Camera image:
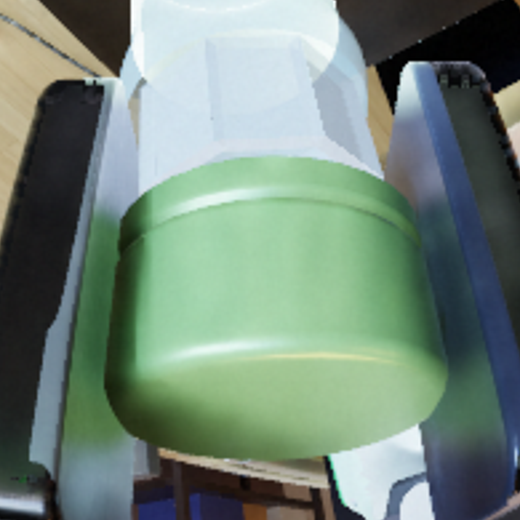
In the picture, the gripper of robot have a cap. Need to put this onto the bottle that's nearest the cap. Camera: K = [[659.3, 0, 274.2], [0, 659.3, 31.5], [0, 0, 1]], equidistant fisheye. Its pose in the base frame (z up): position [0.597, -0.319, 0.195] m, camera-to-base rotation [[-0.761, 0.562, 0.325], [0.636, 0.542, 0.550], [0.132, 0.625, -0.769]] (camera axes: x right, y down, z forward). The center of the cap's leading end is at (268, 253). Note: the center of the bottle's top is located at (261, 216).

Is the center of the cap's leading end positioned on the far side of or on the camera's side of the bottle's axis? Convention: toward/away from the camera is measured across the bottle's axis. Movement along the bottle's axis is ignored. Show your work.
Leading end at (268, 253), bottle at (261, 216)
Gap along the axis ≈ 1.9 mm
Pushed straight on, it lands at (265, 236)
Its miss has a component of 20.2 px away from the camera
Scale that way ≈ 6.11 px/mm
Offset = 20.2 / 6.11 = 3.3 mm
=> Far side
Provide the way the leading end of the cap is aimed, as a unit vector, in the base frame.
[-0.05, 0.07, -1.00]
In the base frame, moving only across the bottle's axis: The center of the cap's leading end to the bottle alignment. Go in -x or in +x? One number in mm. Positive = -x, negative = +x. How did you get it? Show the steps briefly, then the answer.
Move right ≈ -0.1 mm, along [-0.81, 0.59, 0.00]
Move away from the camera ≈ -3.3 mm, along [0.59, 0.81, 0.00]
x: -0.1 × -0.81 + -3.3 × 0.59 = -1.9 mm
=> 1.9
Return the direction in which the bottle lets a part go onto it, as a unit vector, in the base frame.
[0.00, 0.00, -1.00]
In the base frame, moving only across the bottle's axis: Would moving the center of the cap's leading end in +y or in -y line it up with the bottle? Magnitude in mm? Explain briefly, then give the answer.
Move right ≈ -0.1 mm, along [-0.81, 0.59, 0.00]
Move away from the camera ≈ -3.3 mm, along [0.59, 0.81, 0.00]
y: -0.1 × 0.59 + -3.3 × 0.81 = -2.7 mm
=> -y, 2.7 mm
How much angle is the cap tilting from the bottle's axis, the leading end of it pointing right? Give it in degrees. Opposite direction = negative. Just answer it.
5
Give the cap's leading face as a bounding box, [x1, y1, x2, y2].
[115, 154, 418, 321]
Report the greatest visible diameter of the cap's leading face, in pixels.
303 px
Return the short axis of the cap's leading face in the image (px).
167 px
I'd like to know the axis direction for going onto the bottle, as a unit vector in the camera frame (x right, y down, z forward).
[-0.13, -0.62, 0.77]
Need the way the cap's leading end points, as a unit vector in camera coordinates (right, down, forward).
[-0.05, -0.61, 0.79]
